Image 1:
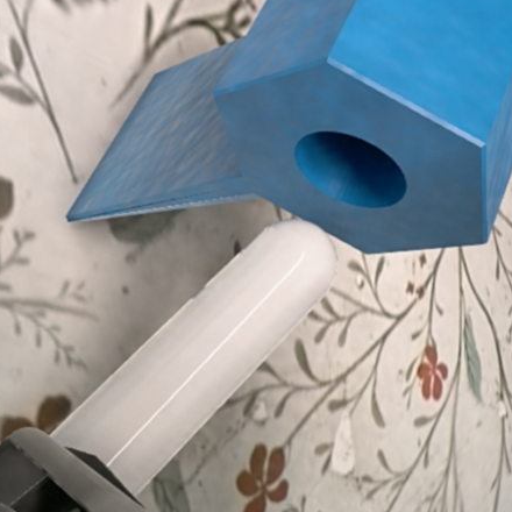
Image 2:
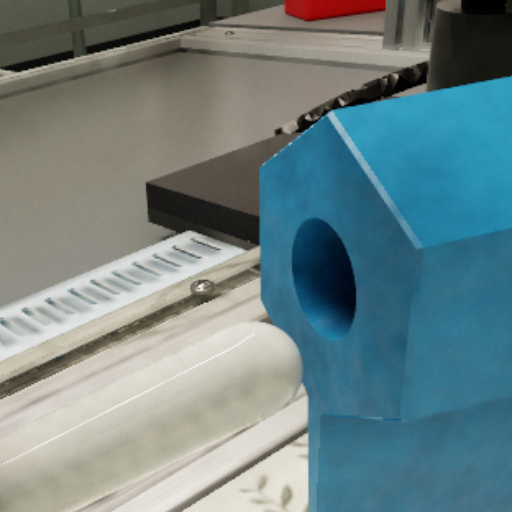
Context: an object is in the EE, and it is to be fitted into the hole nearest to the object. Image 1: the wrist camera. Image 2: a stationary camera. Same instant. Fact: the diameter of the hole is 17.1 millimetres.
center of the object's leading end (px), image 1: (323, 232)
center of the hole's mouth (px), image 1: (349, 171)
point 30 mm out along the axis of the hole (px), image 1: (267, 349)
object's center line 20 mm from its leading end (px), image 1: (229, 327)
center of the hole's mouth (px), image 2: (321, 279)
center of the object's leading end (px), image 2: (297, 347)
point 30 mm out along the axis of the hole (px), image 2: (112, 326)
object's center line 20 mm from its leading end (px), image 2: (163, 412)
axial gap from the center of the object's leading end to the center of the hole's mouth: 6.4 mm
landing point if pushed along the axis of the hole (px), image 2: (341, 337)
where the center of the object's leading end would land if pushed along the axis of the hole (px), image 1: (338, 199)

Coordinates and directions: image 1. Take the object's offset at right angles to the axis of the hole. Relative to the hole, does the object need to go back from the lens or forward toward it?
Forward toward the lens, 8.4 mm.

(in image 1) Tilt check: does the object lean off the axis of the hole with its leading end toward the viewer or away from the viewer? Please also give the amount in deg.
toward, 11.7°

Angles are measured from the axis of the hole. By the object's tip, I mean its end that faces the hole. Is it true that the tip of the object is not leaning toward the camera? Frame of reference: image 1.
No

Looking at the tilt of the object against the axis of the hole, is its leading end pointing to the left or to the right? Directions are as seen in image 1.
right

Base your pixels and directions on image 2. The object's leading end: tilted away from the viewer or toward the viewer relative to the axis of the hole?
toward

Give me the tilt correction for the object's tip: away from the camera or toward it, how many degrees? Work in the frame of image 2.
Away from the camera, 18.0°

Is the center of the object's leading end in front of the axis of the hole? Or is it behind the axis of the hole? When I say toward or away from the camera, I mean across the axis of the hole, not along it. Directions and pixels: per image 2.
in front
